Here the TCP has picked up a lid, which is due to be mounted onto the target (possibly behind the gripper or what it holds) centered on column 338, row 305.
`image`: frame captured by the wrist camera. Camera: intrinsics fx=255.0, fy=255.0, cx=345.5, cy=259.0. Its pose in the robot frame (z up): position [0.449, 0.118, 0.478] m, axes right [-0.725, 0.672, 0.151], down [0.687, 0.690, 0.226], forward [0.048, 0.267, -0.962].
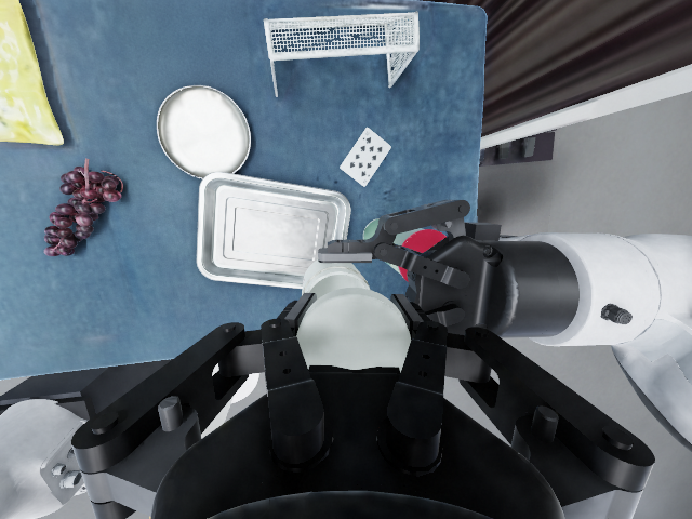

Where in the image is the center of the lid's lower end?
(353, 338)

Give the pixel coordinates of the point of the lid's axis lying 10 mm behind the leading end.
(353, 349)

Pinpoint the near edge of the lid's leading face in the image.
(337, 289)

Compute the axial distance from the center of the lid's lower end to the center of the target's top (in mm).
39.1 mm

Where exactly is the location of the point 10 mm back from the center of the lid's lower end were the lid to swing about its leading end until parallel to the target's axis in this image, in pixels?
(357, 349)

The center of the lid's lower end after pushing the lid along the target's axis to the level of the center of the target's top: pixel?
(342, 306)

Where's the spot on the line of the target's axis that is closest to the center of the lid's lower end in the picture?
(348, 337)

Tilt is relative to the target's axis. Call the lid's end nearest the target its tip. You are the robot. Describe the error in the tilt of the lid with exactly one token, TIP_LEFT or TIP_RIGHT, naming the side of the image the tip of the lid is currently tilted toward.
TIP_RIGHT

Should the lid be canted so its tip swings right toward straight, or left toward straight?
Left

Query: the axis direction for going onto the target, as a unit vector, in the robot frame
[0.00, 0.00, -1.00]

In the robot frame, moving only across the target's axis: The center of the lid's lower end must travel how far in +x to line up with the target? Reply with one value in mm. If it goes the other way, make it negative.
1.5

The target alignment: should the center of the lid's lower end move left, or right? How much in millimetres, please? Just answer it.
left, 2.1 mm

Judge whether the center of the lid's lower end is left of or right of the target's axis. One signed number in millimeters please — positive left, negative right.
-2.1

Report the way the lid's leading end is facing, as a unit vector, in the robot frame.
[-0.14, 0.12, -0.98]

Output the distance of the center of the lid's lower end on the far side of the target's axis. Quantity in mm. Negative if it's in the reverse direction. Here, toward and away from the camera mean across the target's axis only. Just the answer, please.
1.0
